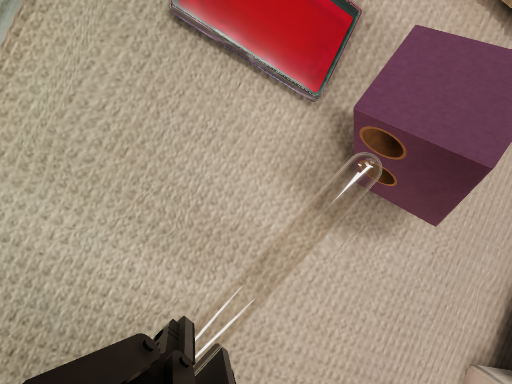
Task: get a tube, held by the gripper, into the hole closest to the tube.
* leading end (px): [375, 157]
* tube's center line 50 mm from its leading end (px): [317, 218]
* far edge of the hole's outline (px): [376, 151]
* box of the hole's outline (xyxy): [362, 128, 403, 157]
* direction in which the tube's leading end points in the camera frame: [0.70, -0.71, 0.09]
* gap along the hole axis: 6.5 mm
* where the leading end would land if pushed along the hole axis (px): [381, 148]
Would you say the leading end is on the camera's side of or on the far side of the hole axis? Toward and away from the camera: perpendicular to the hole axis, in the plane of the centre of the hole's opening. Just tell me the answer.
far side
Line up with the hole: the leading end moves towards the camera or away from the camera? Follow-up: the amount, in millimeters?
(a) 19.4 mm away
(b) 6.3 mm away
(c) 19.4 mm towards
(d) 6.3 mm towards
d
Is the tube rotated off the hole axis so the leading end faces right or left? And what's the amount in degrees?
right, 7 degrees
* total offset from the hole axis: 6.5 mm
